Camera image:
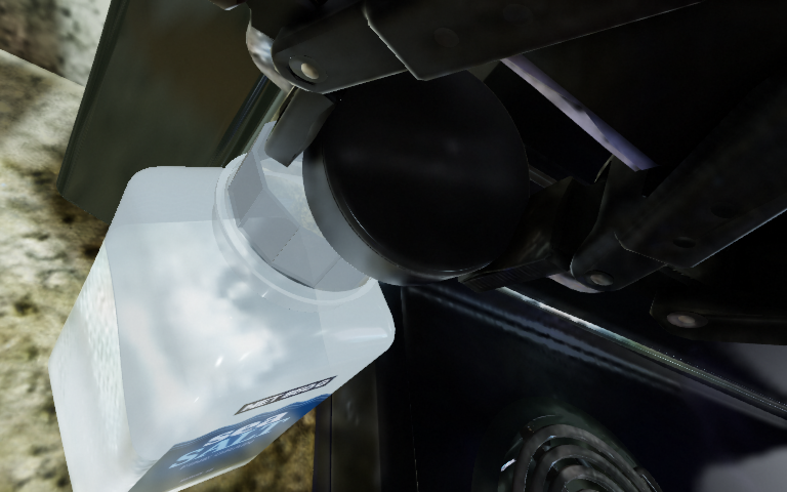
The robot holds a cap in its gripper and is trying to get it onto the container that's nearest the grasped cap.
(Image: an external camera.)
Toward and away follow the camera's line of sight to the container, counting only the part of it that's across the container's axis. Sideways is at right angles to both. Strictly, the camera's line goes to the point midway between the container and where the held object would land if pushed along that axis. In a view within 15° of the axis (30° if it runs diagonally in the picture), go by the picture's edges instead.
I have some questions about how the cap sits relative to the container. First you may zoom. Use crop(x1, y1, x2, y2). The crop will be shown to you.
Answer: crop(120, 40, 500, 420)
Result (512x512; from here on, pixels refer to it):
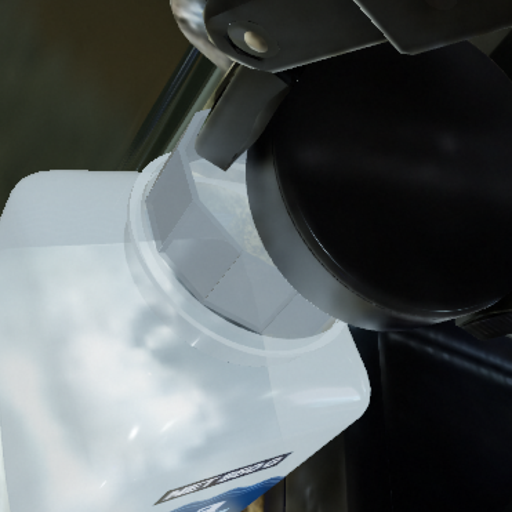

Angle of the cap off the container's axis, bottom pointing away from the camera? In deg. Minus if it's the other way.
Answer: 27

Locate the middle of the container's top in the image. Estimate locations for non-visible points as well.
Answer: (293, 192)

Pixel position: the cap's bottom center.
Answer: (379, 191)

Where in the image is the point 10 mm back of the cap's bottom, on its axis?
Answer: (403, 174)

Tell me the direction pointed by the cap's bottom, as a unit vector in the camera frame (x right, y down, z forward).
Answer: [-0.43, 0.22, 0.88]

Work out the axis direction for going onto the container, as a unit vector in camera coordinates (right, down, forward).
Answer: [-0.57, 0.57, 0.59]

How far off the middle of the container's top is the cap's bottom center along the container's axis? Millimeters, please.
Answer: 12.9 mm

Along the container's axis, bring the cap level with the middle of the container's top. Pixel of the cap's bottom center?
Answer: (343, 231)

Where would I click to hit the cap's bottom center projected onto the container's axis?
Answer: (327, 149)

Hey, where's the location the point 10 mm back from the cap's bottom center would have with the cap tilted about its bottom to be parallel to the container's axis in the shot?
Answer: (410, 157)

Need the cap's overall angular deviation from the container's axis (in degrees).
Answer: 28
